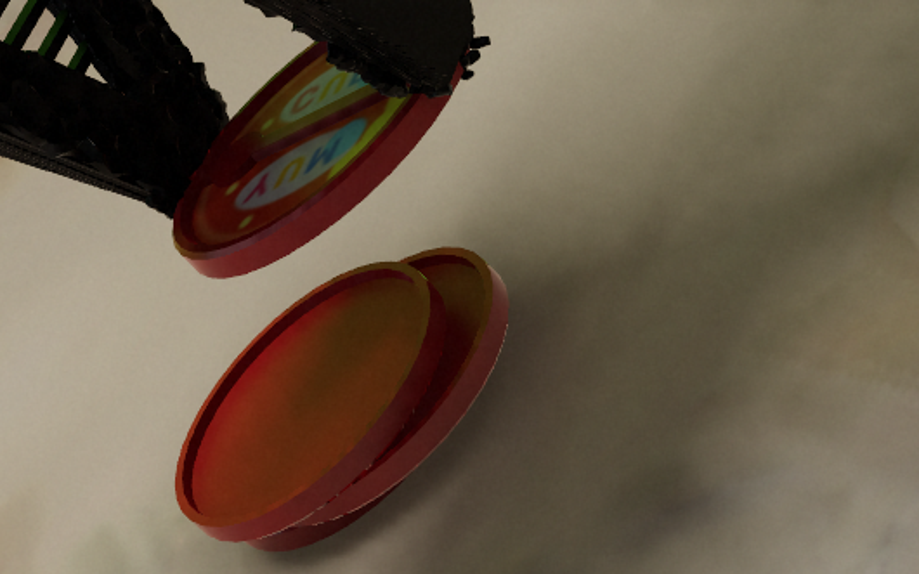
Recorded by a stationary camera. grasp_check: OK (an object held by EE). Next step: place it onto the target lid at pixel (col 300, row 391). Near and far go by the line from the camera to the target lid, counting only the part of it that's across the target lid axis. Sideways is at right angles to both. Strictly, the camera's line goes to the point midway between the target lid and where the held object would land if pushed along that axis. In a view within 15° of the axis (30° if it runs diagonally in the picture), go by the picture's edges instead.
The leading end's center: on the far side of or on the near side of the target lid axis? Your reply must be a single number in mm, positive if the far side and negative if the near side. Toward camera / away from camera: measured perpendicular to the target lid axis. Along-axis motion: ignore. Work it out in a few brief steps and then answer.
Leading end at (328, 142), target lid at (300, 391)
Gap along the axis ≈ 32.5 mm
Pushed straight on, it lands at (477, 293)
Its miss has a component of 59.9 px to the near side
Scale that way ≈ 3.07 px/mm
Offset = 59.9 / 3.07 = 19.5 mm
Answer: -19.5

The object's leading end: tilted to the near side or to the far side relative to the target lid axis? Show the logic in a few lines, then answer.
If it were straight, the object would be seen about 67° from end-on
It's seen about 70° from end-on
Its tail end leans 70 - 67 = 3° to the far side, so its leading end points to the near side
Answer: near side

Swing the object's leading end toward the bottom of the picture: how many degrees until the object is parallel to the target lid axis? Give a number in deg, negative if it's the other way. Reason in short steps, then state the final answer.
Leading end at (328, 142)
10 mm back along its center line: (279, 91)
If it were straight, that would be at (279, 93)
The difference has a component of 2.3 px toward the top of the picture
At about 7.43 px/mm, that's 2.3 / 7.43 = 0.3 mm
Its tail end leans asin(0.3 / 10) = 2° that way, so its leading end points toward the bottom of the picture
Answer: -2
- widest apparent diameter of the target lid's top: 338 px
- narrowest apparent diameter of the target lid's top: 147 px
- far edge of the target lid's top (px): (252, 338)
